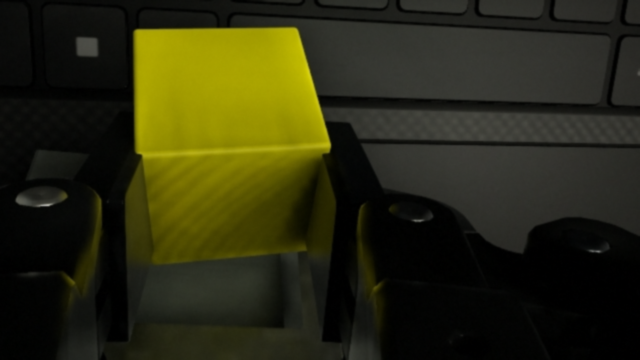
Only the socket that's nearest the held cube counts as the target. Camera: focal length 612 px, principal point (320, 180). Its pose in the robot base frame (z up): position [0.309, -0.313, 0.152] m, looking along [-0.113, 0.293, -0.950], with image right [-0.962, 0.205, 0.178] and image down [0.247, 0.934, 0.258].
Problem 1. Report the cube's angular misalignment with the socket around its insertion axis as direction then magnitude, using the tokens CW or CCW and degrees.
CCW 7
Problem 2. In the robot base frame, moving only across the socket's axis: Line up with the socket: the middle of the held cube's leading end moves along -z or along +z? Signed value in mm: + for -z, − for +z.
-10
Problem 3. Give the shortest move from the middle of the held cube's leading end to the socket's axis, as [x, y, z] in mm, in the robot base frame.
[2.3, 5.4, 10.2]
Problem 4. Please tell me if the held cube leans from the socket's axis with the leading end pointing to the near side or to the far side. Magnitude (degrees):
5° to the far side
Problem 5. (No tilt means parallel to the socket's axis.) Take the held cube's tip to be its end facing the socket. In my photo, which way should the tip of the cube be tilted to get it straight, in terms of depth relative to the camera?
Toward the camera
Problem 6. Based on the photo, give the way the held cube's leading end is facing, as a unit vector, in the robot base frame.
[0.20, 0.80, -0.56]
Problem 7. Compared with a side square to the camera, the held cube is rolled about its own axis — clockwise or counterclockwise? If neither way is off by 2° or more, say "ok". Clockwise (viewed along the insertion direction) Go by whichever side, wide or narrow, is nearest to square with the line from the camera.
counterclockwise
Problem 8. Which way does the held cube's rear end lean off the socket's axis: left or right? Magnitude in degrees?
4° left
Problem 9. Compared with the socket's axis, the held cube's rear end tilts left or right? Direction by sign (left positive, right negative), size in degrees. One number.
4
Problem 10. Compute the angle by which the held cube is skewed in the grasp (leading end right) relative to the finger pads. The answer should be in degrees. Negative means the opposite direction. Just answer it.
0
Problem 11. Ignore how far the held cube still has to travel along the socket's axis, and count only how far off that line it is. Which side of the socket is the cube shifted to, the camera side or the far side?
The far side, 12 mm.
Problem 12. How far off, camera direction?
12 mm too far from the camera.
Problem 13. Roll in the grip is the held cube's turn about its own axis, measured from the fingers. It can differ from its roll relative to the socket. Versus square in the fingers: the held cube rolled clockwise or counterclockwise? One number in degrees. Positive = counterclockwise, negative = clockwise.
8
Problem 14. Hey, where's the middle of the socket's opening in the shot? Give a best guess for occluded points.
(219, 252)
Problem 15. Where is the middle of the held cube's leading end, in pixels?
(224, 194)
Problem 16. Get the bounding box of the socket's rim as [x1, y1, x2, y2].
[124, 186, 303, 328]
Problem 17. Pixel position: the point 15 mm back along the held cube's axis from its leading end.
(225, 141)
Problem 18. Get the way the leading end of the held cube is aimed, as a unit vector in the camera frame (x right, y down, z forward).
[-0.13, 0.65, 0.75]
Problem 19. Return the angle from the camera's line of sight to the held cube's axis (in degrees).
39
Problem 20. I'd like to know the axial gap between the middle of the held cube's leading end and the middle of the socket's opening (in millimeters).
3
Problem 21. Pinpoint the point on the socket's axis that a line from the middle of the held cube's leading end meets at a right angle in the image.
(221, 240)
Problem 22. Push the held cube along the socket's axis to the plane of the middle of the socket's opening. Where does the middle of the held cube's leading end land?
(222, 206)
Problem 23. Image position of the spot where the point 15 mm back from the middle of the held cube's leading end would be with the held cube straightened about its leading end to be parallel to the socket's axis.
(232, 137)
